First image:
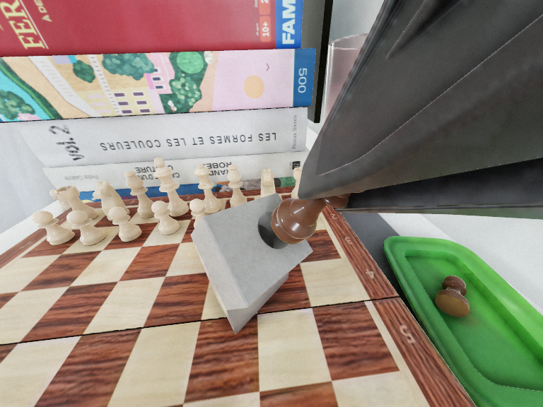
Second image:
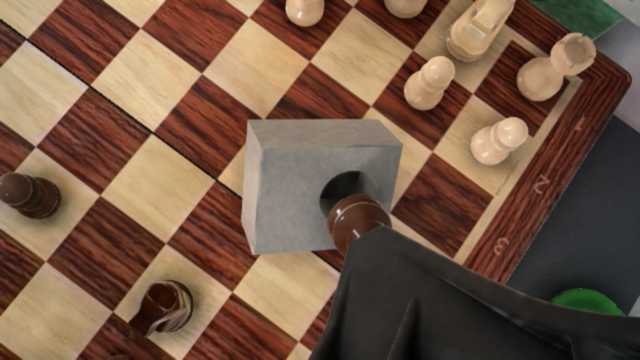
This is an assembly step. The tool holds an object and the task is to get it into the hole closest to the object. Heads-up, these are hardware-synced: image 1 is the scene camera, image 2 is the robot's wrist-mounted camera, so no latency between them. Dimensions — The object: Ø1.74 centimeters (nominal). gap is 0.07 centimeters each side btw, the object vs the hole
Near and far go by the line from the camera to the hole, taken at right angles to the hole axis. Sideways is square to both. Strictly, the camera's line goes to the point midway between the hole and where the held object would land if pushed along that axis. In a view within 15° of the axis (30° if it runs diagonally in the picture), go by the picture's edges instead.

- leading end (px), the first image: [288, 224]
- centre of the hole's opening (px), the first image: [275, 229]
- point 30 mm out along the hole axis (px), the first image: [322, 198]
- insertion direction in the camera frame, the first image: [-0.53, 0.47, 0.70]
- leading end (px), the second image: [355, 220]
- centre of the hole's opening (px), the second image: [348, 198]
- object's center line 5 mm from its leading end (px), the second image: [360, 228]
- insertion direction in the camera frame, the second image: [-0.29, -0.47, 0.84]
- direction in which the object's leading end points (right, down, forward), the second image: [-0.23, -0.39, 0.89]
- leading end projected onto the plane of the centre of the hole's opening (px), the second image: [344, 202]
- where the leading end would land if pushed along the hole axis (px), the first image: [275, 233]
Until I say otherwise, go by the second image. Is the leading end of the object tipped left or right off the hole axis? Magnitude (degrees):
0°
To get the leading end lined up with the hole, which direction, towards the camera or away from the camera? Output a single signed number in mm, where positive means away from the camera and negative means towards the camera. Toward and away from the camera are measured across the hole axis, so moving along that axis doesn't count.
-0.5
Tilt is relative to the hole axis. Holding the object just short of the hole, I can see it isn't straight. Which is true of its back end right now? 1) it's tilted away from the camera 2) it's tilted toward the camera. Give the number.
2
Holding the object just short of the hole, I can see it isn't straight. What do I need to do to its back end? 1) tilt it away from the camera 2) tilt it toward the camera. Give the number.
1
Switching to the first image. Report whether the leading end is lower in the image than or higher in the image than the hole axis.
lower
